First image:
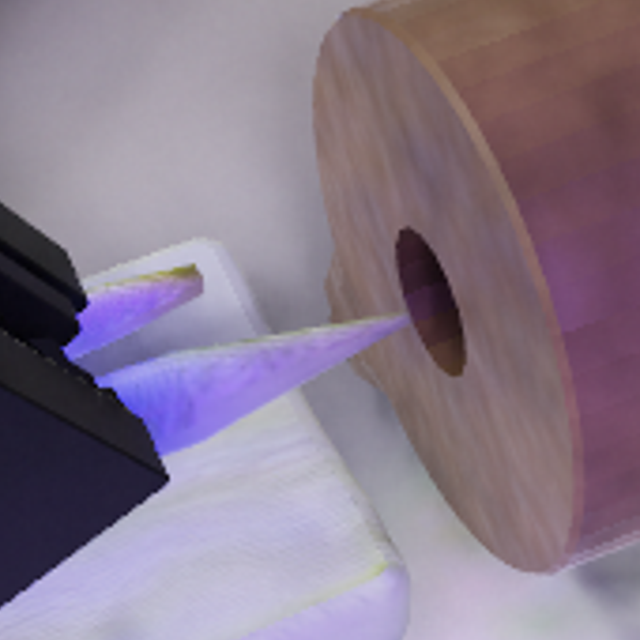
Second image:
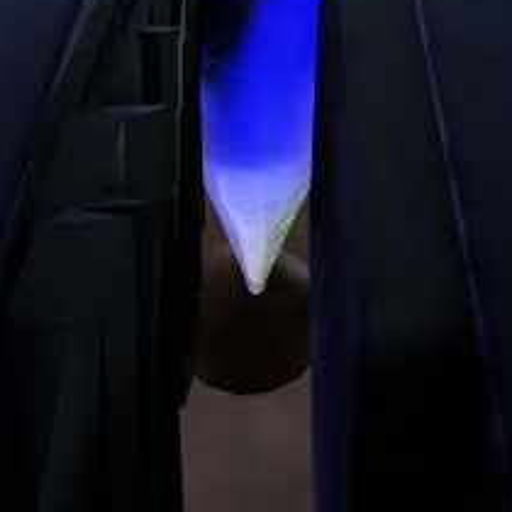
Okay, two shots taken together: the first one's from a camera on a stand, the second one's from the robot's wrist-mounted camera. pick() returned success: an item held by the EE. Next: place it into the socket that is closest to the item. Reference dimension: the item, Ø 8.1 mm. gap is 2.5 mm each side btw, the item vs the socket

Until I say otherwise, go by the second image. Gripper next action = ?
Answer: It's lined up and straight, so slide it straight in.
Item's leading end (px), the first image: [407, 317]
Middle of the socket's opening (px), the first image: [429, 302]
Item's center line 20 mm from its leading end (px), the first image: [185, 397]
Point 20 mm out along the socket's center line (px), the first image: [207, 387]
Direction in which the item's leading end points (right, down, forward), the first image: [0.94, -0.34, 0.02]
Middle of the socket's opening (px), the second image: [246, 315]
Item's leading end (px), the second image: [255, 287]
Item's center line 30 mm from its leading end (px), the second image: [258, 83]
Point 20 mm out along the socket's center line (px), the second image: [242, 194]
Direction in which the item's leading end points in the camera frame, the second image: [0.01, 0.60, 0.80]
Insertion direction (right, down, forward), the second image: [0.03, 0.61, 0.79]
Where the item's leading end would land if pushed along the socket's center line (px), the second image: [256, 296]
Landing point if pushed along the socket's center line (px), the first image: [425, 310]
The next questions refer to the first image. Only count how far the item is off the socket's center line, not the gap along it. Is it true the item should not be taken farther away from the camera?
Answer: Yes
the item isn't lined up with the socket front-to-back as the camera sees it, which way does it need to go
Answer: forward, toward the camera
